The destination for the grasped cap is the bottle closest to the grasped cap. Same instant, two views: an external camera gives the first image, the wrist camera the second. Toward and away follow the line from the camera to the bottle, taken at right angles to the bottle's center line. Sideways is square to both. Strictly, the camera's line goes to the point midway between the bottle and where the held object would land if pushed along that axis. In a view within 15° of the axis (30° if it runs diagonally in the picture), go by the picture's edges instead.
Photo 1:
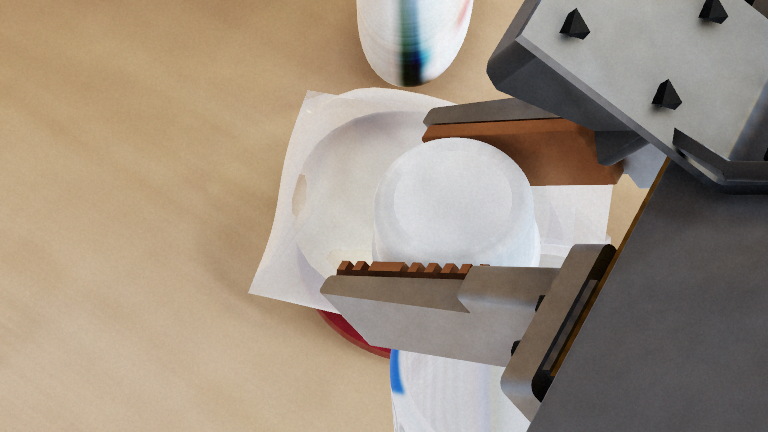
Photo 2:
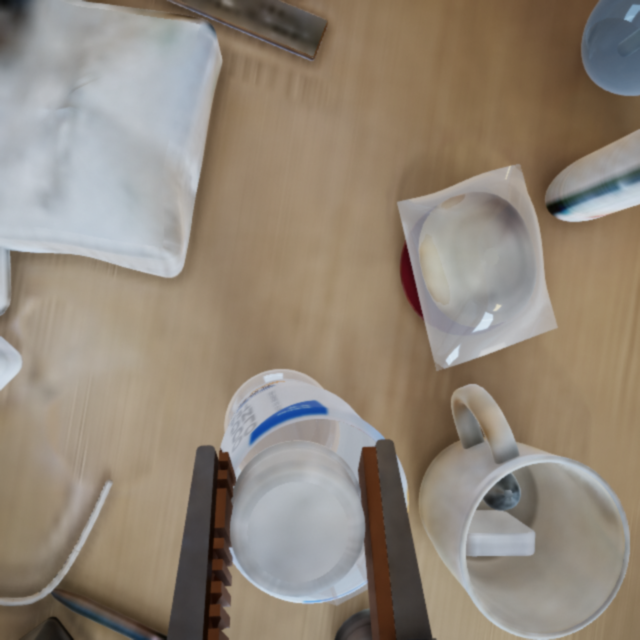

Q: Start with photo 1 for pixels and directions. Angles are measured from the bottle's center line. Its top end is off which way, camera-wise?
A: Toward the camera.
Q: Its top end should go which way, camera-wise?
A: Away from the camera.
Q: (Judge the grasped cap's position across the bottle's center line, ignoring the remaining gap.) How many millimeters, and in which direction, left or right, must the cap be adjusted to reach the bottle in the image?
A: 16.5 mm, right
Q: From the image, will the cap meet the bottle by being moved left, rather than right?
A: No
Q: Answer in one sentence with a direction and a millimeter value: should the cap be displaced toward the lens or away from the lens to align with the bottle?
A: It should be displaced 2.5 mm away from the lens.
